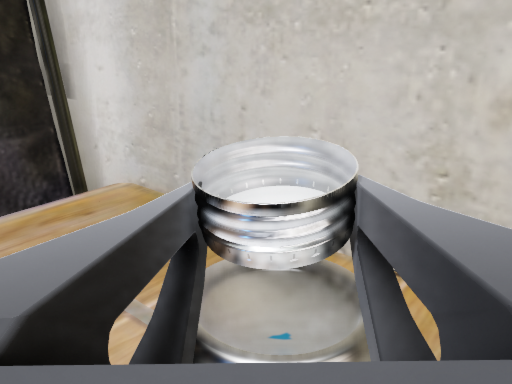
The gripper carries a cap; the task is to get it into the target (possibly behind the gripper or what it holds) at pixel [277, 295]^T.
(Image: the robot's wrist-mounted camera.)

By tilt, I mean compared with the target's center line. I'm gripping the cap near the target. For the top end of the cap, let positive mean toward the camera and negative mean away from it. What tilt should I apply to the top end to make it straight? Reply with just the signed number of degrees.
-7.0
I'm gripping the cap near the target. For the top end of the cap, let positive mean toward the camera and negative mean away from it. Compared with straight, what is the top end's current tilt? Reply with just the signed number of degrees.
7.0
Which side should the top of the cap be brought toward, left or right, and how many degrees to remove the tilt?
Right, 3.3°
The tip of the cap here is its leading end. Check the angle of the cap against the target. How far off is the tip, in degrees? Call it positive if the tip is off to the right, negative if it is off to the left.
+3.3°
